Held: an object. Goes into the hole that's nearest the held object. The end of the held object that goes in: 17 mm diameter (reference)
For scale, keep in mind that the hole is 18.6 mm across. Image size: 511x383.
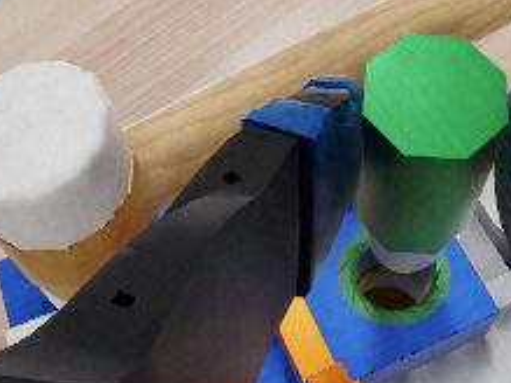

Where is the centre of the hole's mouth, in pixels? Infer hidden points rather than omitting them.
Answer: (394, 272)
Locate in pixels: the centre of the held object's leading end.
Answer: (404, 243)
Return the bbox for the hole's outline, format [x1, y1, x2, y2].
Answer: [352, 235, 435, 311]
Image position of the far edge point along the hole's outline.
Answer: (400, 235)
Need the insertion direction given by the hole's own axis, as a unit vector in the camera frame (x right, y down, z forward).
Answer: [0.00, 0.51, 0.86]
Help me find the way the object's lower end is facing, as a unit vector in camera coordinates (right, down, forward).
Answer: [0.01, 0.43, 0.90]
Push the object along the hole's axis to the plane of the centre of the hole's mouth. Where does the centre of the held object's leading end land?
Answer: (401, 261)
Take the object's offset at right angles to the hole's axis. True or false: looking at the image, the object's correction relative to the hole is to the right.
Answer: False
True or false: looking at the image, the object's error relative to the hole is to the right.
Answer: True
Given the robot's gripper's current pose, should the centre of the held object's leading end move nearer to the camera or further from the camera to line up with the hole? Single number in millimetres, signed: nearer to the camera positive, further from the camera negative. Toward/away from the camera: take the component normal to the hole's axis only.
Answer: 3.1
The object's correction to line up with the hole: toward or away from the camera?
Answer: Toward
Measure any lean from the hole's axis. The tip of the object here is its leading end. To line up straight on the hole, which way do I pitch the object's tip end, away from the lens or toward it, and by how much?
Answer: Toward the lens, 6°
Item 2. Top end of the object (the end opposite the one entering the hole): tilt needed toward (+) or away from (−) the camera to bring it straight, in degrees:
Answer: -6°
